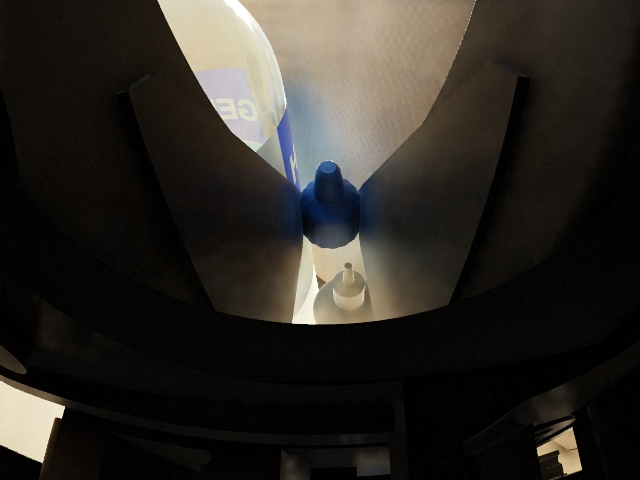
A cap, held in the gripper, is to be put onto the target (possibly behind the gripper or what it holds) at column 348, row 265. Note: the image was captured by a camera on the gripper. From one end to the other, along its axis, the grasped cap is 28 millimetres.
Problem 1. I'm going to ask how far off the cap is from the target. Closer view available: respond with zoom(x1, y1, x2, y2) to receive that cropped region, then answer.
zoom(230, 160, 420, 350)
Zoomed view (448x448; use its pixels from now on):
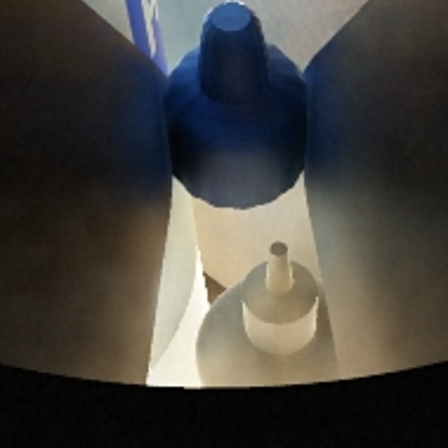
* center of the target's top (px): (278, 248)
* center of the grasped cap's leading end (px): (238, 146)
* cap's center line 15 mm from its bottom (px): (234, 84)
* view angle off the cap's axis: 31.6 degrees
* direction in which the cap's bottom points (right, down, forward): [0.06, 0.48, 0.88]
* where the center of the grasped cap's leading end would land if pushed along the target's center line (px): (247, 251)
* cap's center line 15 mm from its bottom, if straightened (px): (231, 69)
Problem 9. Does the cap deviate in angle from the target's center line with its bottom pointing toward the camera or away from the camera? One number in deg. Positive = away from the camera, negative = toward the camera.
9.9
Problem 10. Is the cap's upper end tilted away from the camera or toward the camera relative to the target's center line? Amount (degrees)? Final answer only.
9.9 degrees toward
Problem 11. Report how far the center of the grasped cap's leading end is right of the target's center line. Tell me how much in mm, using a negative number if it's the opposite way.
-5.3
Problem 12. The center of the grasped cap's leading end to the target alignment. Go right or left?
right
